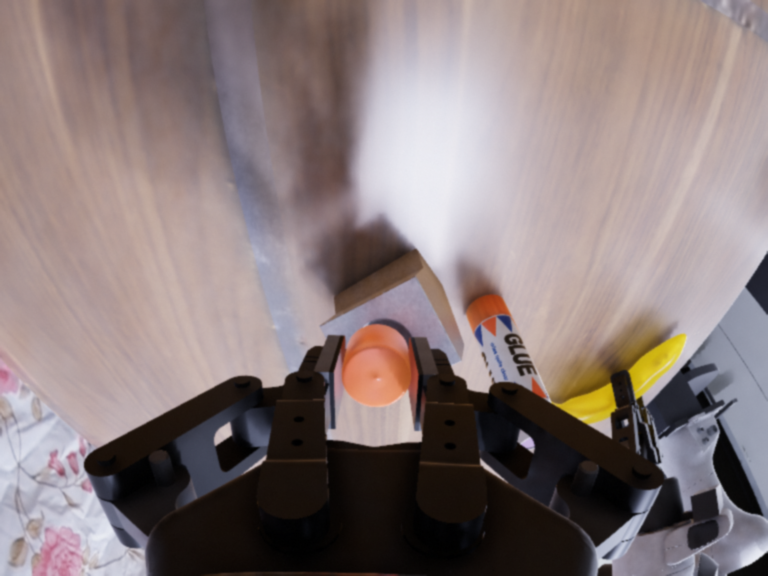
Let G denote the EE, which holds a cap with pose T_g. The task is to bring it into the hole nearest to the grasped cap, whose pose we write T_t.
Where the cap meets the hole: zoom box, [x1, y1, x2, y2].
[320, 280, 450, 410]
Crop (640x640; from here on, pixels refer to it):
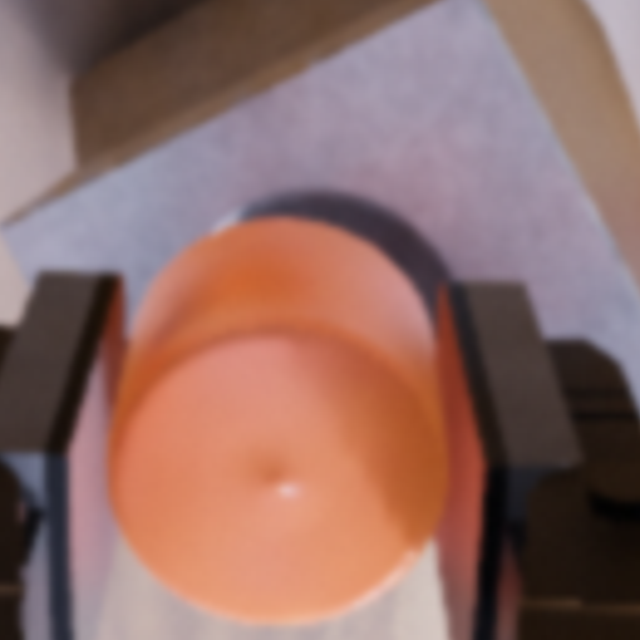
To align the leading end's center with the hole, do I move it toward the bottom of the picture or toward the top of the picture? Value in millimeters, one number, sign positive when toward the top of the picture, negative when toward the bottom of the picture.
-2.1
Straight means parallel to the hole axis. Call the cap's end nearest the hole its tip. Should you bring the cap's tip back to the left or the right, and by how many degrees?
The right, 15°
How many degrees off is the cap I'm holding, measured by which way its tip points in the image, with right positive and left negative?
-15°
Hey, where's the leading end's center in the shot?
(281,364)
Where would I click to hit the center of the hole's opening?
(322,330)
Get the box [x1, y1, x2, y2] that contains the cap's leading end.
[128, 218, 434, 502]
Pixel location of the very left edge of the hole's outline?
(182,316)
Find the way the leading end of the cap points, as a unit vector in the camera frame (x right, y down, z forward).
[0.00, -0.20, 0.98]
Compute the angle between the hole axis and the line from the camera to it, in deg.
25°
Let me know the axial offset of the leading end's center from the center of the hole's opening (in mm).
14.5 mm
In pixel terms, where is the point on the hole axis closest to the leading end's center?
(281,386)
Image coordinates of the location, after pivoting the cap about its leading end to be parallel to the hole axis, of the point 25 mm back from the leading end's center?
(193,480)
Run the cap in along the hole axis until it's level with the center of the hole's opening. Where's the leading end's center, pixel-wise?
(322,309)
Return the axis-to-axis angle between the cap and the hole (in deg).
15°
